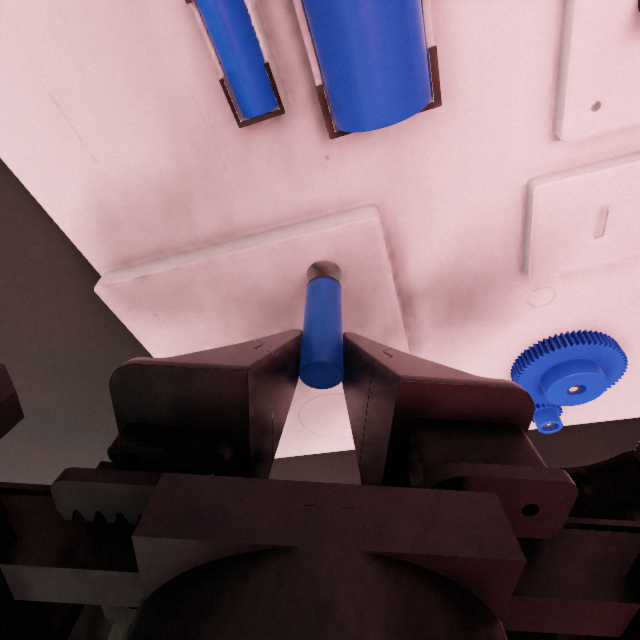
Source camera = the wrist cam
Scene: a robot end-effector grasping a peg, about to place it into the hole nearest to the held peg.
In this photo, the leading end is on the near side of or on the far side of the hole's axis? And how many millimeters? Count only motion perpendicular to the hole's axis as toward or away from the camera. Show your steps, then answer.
Leading end at [323, 289], hole at [324, 275]
Gap along the axis ≈ 16.4 mm
Pushed straight in, it lands at [325, 266]
Its miss has a component of 8.1 px to the near side
Scale that way ≈ 1.68 px/mm
Offset = 8.1 / 1.68 = 4.8 mm
Answer: near side, 4.8 mm
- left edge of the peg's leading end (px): [305, 288]
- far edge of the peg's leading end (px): [323, 302]
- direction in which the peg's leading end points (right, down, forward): [0.02, -0.69, 0.73]
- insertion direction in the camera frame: [0.04, -0.69, 0.72]
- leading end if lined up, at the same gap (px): [323, 297]
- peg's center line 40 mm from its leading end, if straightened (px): [320, 357]
